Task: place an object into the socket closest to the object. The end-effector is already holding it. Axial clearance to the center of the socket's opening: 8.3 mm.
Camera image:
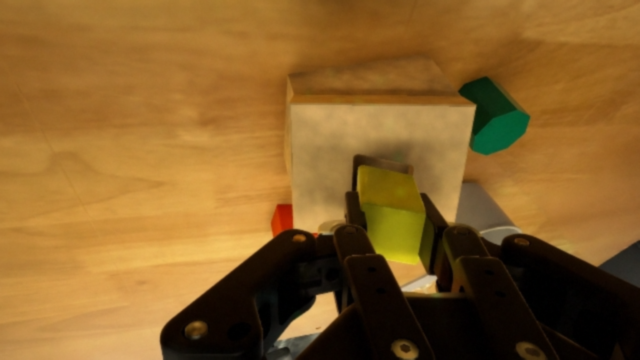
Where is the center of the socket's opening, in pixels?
(381, 187)
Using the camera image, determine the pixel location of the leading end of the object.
(383, 193)
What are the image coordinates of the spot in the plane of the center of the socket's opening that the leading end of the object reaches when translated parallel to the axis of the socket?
(381, 186)
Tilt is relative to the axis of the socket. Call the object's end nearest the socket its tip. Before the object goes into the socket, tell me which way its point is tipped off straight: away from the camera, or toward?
Toward
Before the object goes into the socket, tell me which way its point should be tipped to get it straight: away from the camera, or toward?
Away
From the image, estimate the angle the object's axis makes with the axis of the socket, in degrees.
6
